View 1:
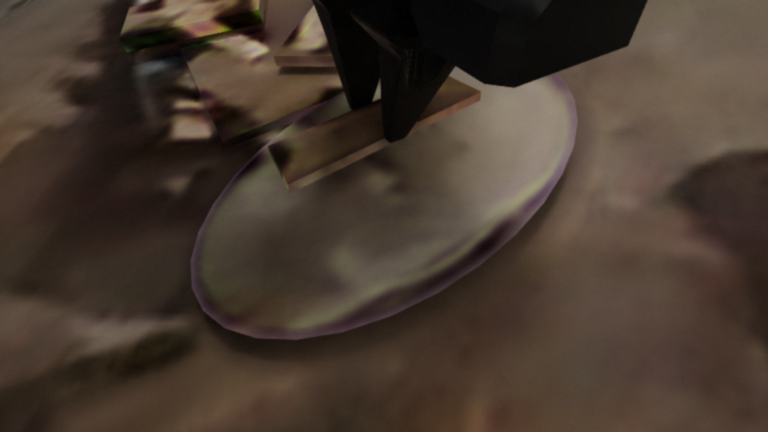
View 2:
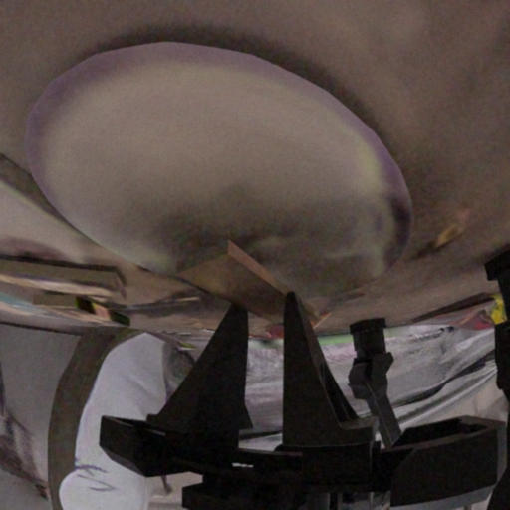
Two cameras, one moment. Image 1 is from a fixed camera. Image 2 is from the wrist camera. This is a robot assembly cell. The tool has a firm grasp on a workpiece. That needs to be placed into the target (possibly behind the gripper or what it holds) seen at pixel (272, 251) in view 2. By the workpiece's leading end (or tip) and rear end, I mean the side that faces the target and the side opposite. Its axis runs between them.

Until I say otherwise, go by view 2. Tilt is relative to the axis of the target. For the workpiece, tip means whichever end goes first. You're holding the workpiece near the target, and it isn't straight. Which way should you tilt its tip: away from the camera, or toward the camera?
toward

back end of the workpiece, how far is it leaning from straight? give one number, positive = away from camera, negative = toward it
-3°

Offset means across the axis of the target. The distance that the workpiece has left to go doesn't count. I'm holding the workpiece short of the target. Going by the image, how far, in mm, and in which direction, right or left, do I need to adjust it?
5.8 mm, right

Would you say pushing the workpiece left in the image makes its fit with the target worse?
Yes

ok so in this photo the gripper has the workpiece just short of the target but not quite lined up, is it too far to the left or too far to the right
too far to the left

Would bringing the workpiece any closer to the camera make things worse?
No

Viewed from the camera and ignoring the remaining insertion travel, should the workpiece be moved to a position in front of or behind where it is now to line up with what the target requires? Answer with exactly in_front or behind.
in_front

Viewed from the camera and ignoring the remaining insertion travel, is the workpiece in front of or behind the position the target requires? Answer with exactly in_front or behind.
behind

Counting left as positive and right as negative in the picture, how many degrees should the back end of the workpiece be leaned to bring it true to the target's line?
-2°
